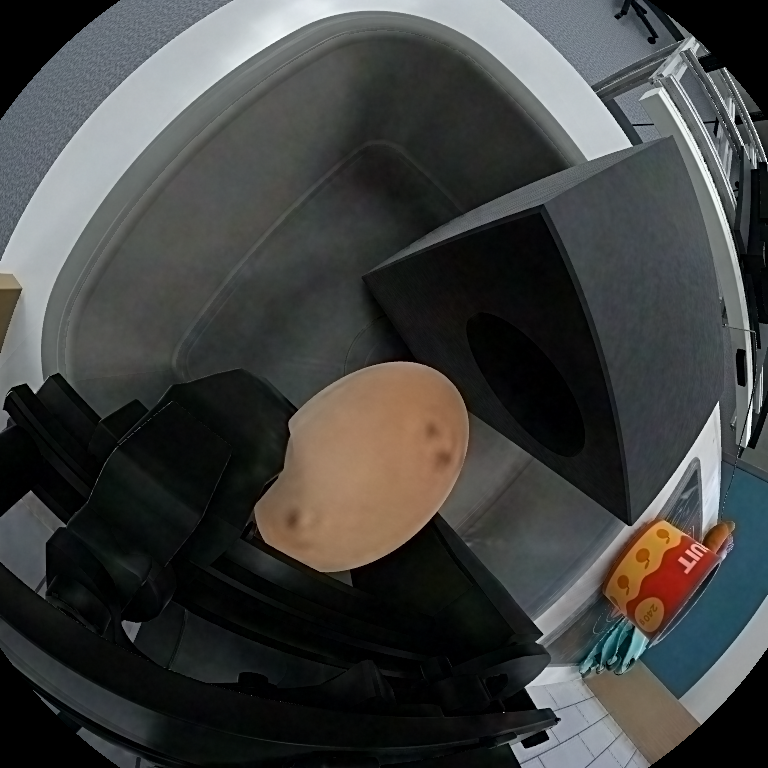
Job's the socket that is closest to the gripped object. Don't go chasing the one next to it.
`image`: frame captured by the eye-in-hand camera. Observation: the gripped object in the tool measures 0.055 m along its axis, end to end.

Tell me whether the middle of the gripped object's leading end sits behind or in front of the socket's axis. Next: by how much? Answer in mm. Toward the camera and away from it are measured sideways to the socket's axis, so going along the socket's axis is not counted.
2.3 mm behind

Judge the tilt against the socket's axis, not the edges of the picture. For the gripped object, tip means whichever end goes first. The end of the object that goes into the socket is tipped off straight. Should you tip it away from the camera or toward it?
away

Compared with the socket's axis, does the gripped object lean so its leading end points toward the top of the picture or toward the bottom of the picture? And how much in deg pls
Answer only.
8 degrees up

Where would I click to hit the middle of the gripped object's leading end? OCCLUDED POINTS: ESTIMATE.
(449,380)

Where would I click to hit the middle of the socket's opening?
(522,389)

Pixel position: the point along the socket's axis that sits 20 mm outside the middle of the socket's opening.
(448,449)

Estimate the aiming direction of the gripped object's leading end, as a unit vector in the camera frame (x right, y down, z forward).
[0.70, -0.72, 0.00]

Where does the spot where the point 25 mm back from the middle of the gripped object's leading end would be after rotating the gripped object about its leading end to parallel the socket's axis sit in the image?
(354,451)

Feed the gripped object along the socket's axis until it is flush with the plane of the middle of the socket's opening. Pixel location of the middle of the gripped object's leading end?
(486,350)
